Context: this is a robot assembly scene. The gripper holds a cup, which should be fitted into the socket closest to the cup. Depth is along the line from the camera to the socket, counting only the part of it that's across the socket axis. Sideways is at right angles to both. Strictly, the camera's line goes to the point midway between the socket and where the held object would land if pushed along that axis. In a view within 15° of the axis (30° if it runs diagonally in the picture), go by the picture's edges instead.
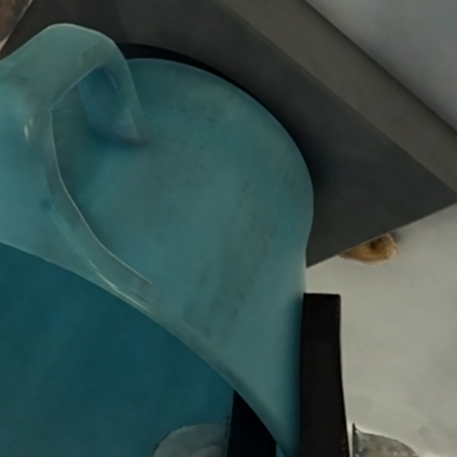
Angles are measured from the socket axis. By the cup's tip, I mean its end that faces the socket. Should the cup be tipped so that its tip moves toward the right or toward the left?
Its tip should move toward the left.
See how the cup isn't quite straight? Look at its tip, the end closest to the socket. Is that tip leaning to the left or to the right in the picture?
Right
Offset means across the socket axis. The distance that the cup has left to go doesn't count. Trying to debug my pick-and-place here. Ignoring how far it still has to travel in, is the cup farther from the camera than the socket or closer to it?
Closer
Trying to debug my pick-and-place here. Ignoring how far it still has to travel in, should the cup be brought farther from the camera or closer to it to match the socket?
Farther
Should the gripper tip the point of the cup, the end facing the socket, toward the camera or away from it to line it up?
Toward the camera
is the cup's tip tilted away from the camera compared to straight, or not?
yes
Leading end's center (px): x=185, y=165
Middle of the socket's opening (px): x=172, y=153
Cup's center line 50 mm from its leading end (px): x=85, y=336
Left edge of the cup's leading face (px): x=72, y=99
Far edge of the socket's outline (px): x=139, y=216
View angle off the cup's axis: 50°
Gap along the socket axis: 4 mm
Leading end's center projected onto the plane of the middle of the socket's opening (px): x=192, y=152
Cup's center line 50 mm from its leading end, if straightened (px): x=88, y=350
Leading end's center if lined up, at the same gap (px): x=165, y=165
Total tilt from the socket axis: 6°
